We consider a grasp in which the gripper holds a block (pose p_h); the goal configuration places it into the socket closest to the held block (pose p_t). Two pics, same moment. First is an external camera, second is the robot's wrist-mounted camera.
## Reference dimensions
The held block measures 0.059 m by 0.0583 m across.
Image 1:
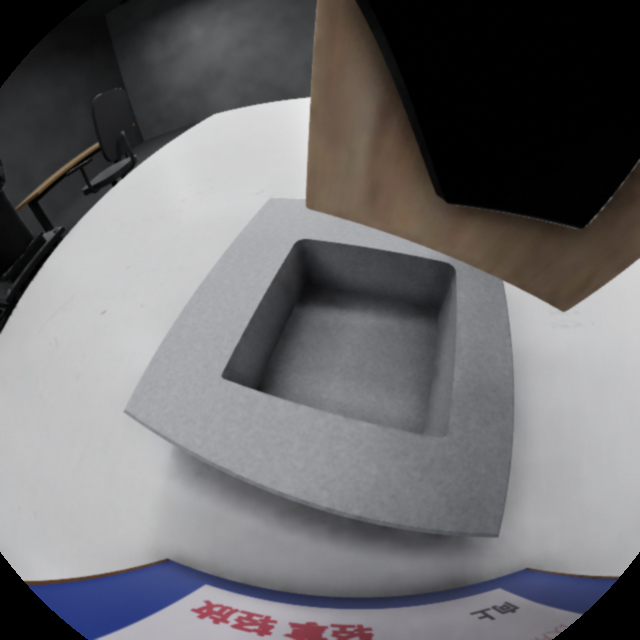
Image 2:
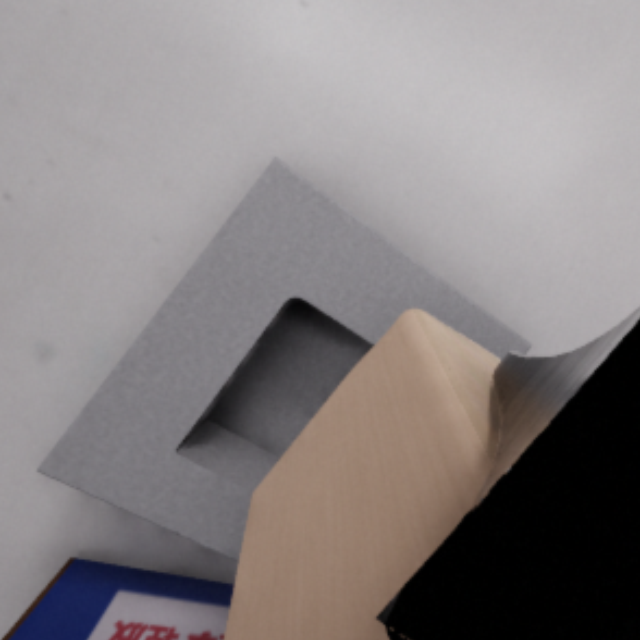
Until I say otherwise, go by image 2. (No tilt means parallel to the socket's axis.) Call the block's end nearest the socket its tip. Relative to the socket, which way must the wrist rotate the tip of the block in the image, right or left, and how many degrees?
Right, 4 degrees
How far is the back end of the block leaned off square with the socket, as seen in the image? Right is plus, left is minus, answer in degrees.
4°
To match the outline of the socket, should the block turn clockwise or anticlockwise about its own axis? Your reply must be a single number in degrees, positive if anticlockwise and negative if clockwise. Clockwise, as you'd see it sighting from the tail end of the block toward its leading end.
+1
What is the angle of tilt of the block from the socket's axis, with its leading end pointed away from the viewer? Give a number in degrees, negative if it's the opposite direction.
-15
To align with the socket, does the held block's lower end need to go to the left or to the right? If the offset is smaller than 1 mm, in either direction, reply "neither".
left
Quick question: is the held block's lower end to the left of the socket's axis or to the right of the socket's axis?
right
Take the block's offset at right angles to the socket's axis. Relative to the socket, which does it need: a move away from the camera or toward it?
away
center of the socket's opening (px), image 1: (356, 312)
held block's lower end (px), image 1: (456, 177)
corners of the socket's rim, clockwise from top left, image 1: (297, 237), (455, 264), (446, 438), (219, 377)
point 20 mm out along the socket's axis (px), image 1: (357, 260)
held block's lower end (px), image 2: (425, 444)
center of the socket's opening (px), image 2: (317, 418)
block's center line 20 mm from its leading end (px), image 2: (446, 509)
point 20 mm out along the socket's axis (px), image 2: (309, 448)
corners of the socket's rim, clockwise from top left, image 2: (292, 292), (442, 389), (339, 535), (173, 452)
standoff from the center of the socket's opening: 35 mm
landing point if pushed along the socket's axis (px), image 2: (408, 395)
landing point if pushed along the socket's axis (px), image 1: (432, 274)
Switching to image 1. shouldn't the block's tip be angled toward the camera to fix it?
yes
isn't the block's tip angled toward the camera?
no
